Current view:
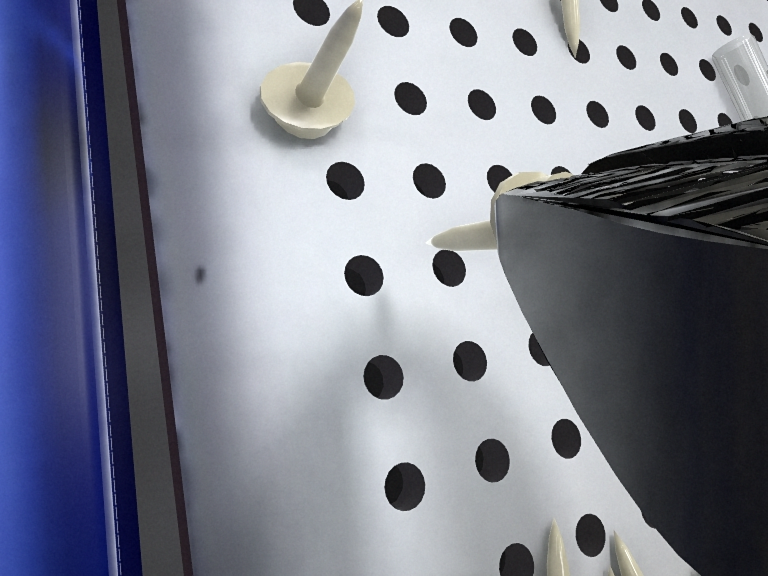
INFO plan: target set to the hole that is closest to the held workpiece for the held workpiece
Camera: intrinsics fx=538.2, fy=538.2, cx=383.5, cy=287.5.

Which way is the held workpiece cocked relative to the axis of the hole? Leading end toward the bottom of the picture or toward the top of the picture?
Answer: up

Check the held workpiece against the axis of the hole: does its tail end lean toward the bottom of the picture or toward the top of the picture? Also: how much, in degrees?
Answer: down, 14°

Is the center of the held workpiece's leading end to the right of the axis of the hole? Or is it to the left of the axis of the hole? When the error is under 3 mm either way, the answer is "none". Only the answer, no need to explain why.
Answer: right

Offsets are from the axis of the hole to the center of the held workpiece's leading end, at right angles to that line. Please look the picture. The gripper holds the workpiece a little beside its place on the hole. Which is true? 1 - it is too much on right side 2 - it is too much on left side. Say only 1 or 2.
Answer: 1

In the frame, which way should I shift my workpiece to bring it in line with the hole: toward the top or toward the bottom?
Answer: bottom

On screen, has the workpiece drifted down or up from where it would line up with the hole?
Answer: Up

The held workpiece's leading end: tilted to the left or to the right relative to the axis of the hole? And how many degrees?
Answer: left, 8°

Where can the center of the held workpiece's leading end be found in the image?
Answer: (424, 243)

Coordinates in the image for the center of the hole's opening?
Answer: (364, 275)

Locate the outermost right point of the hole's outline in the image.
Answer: (383, 278)

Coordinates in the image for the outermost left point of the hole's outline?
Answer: (344, 272)

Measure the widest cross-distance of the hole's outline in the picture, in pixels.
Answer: 43 px

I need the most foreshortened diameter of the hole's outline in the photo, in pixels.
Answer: 37 px

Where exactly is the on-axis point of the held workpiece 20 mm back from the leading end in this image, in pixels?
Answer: (488, 235)

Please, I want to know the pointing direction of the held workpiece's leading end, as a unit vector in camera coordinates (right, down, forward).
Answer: [-0.53, 0.00, 0.85]

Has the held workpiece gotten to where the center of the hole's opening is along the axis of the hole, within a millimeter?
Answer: no

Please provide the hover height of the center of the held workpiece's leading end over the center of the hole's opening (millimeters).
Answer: 17.3 mm

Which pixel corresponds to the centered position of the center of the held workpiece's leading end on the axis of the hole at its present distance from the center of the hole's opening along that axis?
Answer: (396, 253)

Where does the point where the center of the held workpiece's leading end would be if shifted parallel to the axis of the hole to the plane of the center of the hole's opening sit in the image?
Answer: (390, 265)

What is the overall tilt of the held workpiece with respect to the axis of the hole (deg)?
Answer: 16°
